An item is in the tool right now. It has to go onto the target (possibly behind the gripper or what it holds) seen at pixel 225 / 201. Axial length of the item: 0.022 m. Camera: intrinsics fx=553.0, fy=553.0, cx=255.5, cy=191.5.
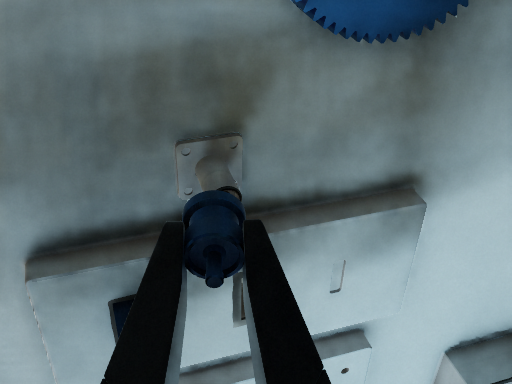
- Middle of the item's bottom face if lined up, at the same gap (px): (230, 210)
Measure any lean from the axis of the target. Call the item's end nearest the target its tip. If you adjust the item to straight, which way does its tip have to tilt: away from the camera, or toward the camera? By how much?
Toward the camera, 5 degrees
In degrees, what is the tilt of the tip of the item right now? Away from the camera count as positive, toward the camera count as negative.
+5°
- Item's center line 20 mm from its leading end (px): (214, 274)
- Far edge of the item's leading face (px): (223, 237)
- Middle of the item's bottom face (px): (214, 214)
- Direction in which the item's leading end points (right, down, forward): [-0.07, -0.58, 0.81]
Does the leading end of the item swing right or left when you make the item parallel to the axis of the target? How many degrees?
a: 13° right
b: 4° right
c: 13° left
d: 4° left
c
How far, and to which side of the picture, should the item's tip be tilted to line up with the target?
13° to the left
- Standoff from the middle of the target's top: 4 mm
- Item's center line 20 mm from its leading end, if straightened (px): (238, 272)
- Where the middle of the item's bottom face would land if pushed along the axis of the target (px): (210, 205)
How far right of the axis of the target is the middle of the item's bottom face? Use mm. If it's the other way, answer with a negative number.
-4
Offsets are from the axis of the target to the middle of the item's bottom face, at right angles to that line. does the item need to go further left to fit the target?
no
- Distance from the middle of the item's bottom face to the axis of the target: 4 mm
